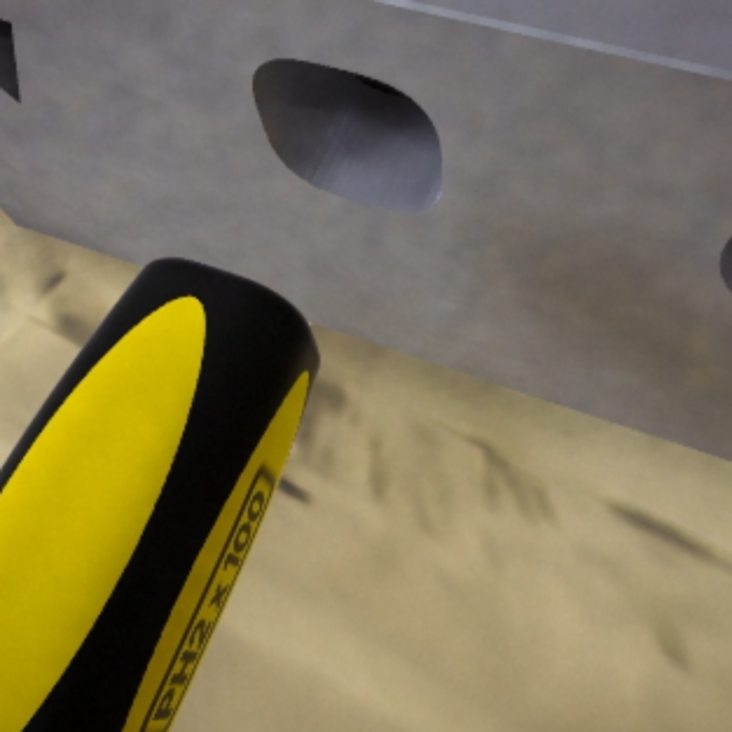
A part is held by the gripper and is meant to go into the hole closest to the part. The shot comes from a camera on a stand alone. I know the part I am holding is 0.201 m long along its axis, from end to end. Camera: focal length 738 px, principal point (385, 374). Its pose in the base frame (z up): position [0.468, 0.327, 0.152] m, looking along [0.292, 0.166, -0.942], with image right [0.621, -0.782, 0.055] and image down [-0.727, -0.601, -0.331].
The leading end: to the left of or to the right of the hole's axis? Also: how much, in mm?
left, 2.7 mm

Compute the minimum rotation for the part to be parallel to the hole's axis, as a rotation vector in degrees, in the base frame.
[0, 0, 0]

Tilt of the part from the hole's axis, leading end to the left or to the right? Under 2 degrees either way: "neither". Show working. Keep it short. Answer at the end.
Leading end at (246, 299)
50 mm back along its center line: (35, 700)
If it were straight, that would be at (38, 701)
The difference has a component of 3.2 px to the left
At about 9.92 px/mm, that's 3.2 / 9.92 = 0.3 mm
Its rear end leans asin(0.3 / 50) = 0° that way
Final answer: neither

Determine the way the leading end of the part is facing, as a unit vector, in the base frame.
[0.96, 0.28, -0.01]

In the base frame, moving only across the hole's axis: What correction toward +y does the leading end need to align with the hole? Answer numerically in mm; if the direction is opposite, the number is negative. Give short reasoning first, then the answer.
Move to the right ≈ 2.7 mm, along [0.27, -0.92, -0.28]
Move further from the camera ≈ 2.2 mm, along [-0.08, 0.27, -0.96]
y: 2.7 × -0.92 + 2.2 × 0.27 = -1.9 mm
Final answer: -1.9

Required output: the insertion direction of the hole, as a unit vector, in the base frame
[0.96, 0.29, 0.00]

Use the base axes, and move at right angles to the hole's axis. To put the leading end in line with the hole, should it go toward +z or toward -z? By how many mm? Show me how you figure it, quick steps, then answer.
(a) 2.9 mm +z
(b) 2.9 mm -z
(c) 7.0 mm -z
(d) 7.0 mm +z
Move to the right ≈ 2.7 mm, along [0.27, -0.92, -0.28]
Move further from the camera ≈ 2.2 mm, along [-0.08, 0.27, -0.96]
z: 2.7 × -0.28 + 2.2 × -0.96 = -2.9 mm
Final answer: b

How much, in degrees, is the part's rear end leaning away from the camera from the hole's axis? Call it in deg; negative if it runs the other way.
0

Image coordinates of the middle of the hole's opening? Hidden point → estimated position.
(348, 143)

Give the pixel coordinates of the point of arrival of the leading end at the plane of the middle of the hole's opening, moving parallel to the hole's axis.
(336, 125)
